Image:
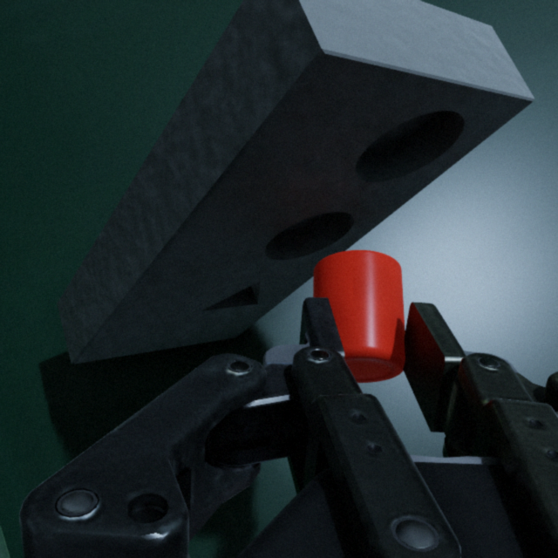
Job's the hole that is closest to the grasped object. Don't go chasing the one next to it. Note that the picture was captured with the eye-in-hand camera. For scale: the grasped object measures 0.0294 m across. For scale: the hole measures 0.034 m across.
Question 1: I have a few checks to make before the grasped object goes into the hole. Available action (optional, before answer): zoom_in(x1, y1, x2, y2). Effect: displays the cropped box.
zoom_in(160, 100, 470, 410)
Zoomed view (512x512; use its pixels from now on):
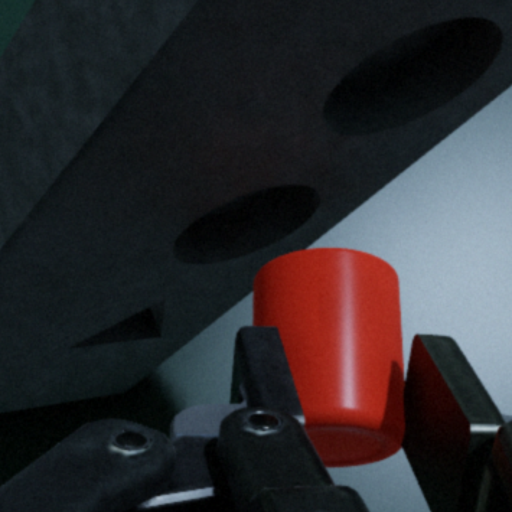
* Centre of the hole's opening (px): (246, 226)
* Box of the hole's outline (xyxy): [172, 184, 320, 264]
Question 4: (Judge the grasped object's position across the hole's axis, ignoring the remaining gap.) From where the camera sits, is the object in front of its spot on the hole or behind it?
in front
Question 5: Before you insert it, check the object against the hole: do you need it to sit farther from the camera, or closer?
Farther
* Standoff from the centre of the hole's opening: 19.7 mm
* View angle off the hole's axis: 69°
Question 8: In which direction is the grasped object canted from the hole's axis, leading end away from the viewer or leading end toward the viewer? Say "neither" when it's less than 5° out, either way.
Away
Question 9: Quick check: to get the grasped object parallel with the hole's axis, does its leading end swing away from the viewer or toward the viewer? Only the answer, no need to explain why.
Toward
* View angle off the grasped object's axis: 62°
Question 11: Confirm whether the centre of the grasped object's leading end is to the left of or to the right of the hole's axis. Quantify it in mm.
Right, 10.8 mm
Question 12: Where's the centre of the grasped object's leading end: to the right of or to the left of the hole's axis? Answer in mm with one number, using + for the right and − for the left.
10.8
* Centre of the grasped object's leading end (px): (325, 281)
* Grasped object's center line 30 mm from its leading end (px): (328, 421)
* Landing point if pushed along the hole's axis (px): (290, 199)
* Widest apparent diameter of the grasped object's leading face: 145 px
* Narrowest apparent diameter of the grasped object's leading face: 67 px
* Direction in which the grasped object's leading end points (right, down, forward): [0.04, -0.89, 0.45]
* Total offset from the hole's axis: 11.9 mm
